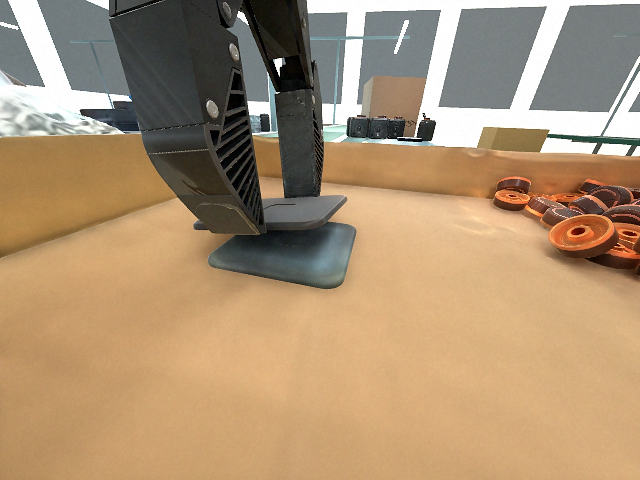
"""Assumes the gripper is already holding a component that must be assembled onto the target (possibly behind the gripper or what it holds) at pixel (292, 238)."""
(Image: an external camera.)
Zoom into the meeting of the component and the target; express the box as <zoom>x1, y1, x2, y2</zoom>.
<zoom>150, 150, 440, 440</zoom>
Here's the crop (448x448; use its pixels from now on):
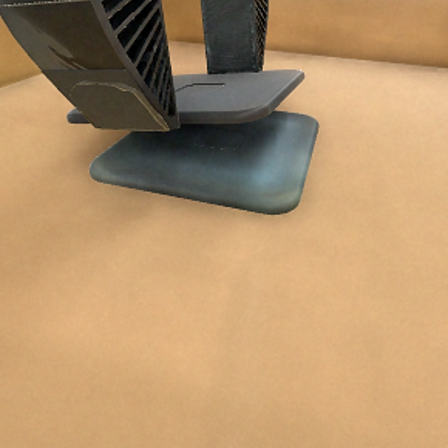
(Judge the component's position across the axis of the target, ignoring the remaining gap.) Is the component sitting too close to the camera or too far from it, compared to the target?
Too far
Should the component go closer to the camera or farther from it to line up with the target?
Closer
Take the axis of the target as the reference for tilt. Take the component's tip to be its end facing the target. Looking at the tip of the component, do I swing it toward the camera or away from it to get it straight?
Away
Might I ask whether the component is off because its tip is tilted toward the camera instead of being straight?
Yes
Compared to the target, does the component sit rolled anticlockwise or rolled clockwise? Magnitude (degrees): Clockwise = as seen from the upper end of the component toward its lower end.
clockwise, 3°
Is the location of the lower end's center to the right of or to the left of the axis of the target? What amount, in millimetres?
left, 6.9 mm
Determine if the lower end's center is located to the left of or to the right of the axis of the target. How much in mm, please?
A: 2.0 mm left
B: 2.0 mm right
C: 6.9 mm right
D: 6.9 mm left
D
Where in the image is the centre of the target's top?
(219, 137)
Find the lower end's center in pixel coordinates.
(200, 95)
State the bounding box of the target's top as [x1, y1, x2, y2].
[75, 95, 321, 211]
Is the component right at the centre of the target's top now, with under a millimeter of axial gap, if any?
no
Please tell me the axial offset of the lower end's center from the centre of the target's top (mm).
14.3 mm
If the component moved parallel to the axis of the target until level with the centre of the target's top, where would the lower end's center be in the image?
(202, 127)
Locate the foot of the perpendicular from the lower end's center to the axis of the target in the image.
(218, 104)
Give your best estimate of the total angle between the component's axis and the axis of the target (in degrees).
11°
